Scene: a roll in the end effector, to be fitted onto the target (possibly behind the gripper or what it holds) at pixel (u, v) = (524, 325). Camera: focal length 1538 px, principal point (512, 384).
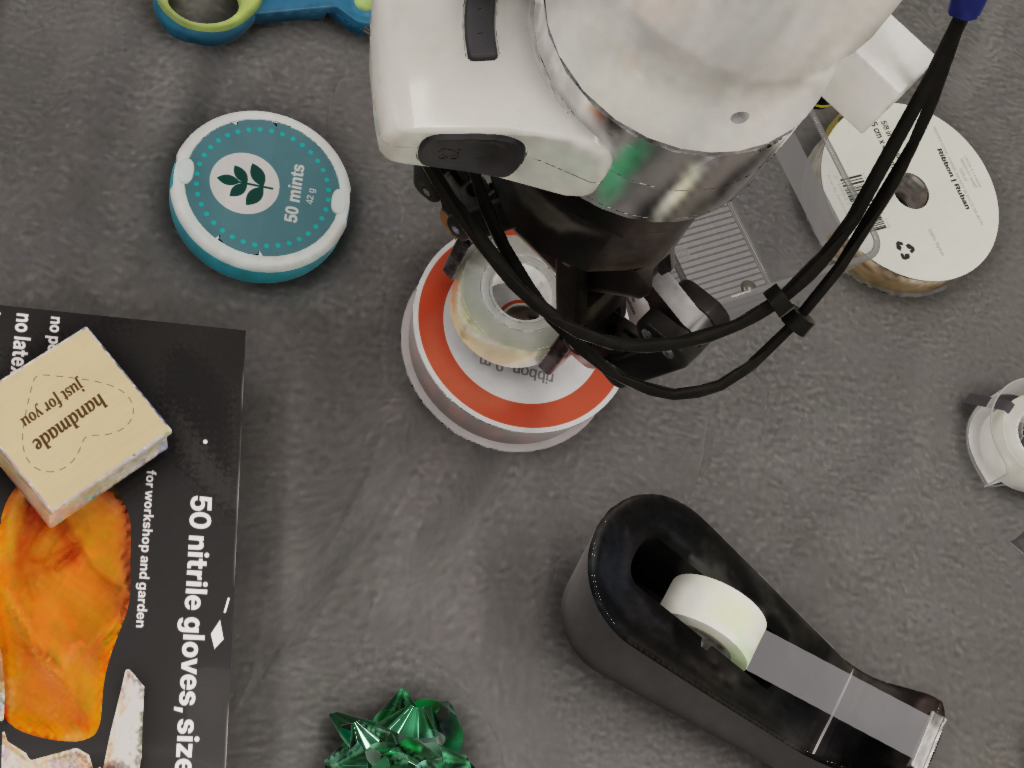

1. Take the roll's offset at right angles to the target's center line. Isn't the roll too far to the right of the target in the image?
No

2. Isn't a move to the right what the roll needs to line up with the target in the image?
Yes
